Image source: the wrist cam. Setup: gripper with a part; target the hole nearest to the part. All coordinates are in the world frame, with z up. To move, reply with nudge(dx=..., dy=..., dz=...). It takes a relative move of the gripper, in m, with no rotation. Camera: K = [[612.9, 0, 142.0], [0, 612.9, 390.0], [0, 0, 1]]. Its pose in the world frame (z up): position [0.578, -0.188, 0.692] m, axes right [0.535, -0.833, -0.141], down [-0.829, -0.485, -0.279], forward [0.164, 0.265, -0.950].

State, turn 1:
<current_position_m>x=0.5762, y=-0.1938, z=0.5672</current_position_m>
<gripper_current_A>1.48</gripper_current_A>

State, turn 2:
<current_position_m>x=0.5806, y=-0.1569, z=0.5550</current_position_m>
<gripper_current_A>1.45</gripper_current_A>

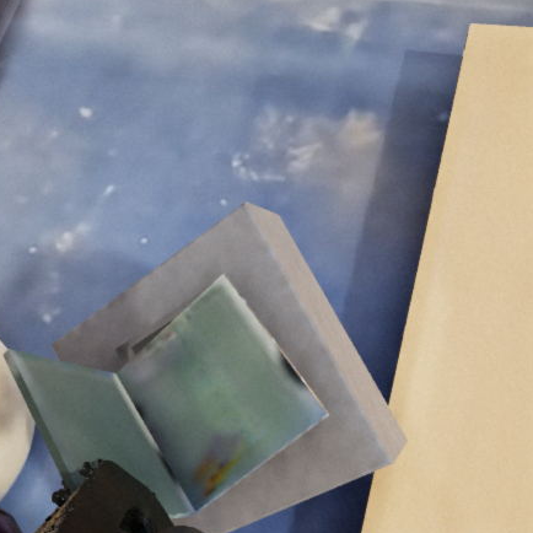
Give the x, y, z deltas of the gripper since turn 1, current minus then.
x=0.0044, y=0.0369, z=-0.0122

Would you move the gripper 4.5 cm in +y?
nudge(dx=0.0000, dy=0.0450, dz=0.0000)
